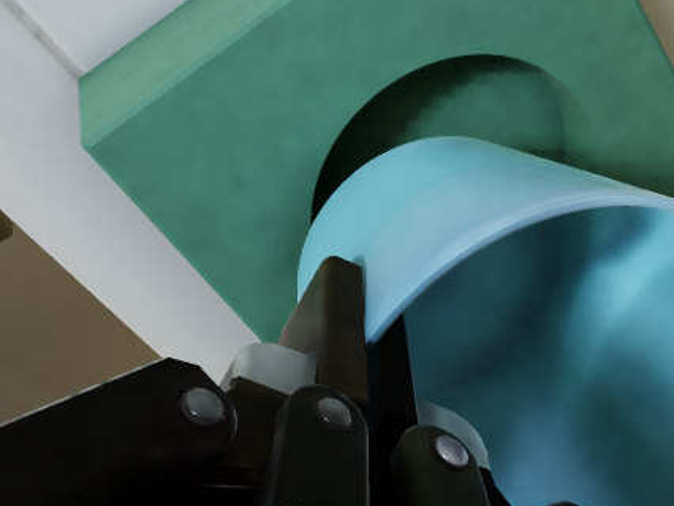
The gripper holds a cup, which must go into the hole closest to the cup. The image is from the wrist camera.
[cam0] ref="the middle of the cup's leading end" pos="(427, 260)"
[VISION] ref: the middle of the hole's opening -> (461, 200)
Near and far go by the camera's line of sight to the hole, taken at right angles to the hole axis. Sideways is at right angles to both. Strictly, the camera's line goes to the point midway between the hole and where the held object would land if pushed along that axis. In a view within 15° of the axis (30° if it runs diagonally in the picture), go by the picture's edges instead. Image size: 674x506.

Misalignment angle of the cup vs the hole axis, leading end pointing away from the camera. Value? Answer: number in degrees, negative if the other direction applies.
1
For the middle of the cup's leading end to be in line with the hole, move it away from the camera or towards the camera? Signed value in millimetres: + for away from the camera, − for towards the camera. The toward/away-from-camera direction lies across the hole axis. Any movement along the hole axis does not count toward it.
-2.7
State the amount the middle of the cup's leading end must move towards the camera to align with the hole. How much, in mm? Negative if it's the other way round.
2.7
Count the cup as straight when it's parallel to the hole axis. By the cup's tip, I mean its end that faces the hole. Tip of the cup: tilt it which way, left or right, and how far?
2° to the right
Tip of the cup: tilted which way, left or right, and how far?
2° to the left
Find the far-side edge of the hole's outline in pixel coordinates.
(531, 296)
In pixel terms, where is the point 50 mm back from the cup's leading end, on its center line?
(528, 391)
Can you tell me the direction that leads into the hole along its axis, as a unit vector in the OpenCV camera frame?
[-0.28, -0.29, 0.91]
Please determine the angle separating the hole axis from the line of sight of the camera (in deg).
37°
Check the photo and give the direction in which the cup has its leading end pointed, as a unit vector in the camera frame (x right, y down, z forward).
[-0.30, -0.25, 0.92]
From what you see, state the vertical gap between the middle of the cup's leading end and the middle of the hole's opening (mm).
6.8 mm
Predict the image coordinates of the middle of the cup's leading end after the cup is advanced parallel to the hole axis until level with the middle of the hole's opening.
(417, 245)
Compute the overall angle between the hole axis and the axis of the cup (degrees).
2°
